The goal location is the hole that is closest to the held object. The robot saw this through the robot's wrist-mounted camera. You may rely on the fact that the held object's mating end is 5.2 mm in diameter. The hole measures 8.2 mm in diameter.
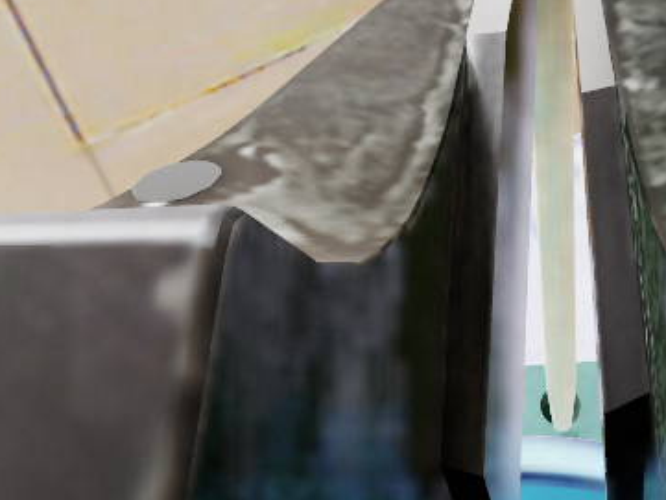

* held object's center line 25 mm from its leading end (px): (560, 376)
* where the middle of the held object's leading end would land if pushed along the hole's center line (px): (561, 428)
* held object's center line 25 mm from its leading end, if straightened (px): (575, 366)
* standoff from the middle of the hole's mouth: 2.1 mm
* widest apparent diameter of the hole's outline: 42 px
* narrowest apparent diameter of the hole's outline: 39 px
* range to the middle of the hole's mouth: 28.9 cm
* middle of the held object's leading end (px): (562, 423)
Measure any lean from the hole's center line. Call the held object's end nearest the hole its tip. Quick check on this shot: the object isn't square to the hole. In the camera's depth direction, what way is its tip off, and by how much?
Away from the camera, 5°
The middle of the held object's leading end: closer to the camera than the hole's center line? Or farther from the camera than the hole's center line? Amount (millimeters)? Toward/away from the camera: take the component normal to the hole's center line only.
4.4 mm closer
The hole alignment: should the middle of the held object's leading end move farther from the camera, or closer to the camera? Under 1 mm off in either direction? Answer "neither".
farther
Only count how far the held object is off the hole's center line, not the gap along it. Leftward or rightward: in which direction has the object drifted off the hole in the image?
Rightward
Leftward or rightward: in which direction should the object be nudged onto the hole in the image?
Leftward
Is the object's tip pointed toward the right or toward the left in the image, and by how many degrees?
Toward the right, 5°
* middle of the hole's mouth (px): (560, 405)
